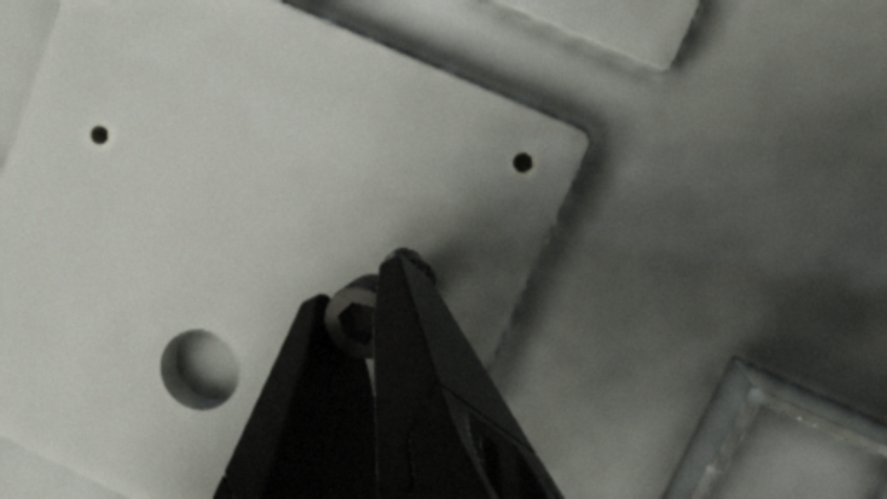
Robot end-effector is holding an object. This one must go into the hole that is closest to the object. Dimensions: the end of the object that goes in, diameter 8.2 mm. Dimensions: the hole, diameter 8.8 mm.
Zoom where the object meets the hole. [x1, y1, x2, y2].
[320, 160, 500, 340]
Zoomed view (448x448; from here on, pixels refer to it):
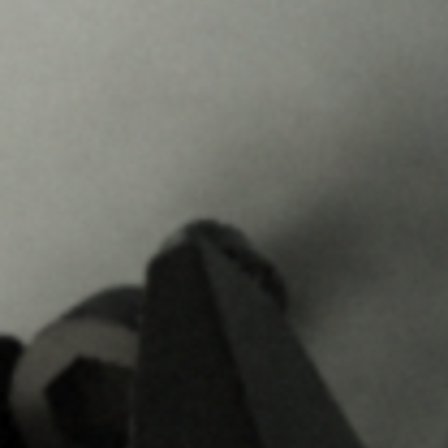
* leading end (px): [237, 295]
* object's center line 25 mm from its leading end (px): [113, 394]
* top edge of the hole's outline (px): [209, 220]
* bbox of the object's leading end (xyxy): [189, 244, 286, 345]
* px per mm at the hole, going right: 12.2
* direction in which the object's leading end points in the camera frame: [0.31, -0.24, 0.92]
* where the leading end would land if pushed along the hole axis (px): [244, 288]

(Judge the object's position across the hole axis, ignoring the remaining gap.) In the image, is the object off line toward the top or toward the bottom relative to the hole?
Toward the bottom

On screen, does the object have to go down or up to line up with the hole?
Up

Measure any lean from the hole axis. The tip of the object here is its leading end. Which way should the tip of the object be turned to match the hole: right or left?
Left

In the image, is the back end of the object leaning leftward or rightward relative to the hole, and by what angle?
Leftward, 10°

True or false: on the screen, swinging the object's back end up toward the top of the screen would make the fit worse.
False

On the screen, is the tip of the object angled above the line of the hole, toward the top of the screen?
Yes
